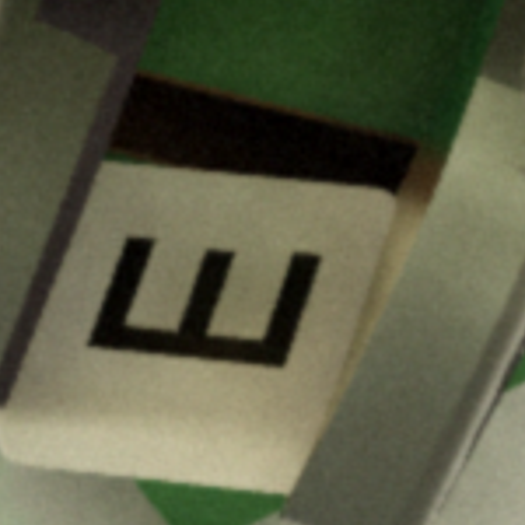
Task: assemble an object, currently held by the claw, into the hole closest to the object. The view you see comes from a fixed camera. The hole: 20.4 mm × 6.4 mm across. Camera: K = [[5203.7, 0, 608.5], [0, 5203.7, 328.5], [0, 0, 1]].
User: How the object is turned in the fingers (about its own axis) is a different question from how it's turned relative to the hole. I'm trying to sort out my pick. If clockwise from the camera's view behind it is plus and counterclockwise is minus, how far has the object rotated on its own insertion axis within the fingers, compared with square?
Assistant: -23°

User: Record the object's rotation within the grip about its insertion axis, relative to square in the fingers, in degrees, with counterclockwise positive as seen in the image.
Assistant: +23°

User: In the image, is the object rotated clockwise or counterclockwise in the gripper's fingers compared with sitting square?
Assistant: counterclockwise

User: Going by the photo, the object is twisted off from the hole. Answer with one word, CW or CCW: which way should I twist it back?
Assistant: CW
